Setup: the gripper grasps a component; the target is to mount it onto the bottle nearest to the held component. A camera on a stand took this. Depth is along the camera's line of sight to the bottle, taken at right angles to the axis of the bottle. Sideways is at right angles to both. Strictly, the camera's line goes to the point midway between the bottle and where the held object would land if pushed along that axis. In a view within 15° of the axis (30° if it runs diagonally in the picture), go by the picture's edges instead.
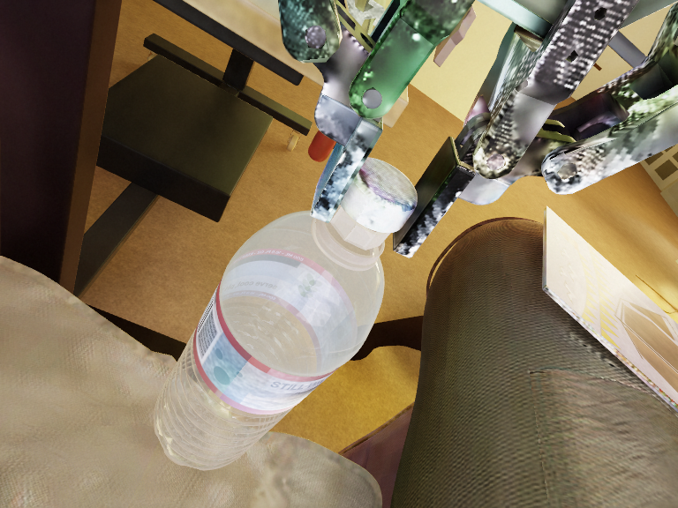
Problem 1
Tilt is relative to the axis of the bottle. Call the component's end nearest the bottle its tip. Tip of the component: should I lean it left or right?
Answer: Left.

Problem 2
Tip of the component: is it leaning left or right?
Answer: Right.

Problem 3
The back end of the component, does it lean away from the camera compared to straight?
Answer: No

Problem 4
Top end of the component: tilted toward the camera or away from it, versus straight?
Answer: Toward

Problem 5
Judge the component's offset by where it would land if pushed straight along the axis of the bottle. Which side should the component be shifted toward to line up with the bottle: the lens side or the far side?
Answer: the lens side
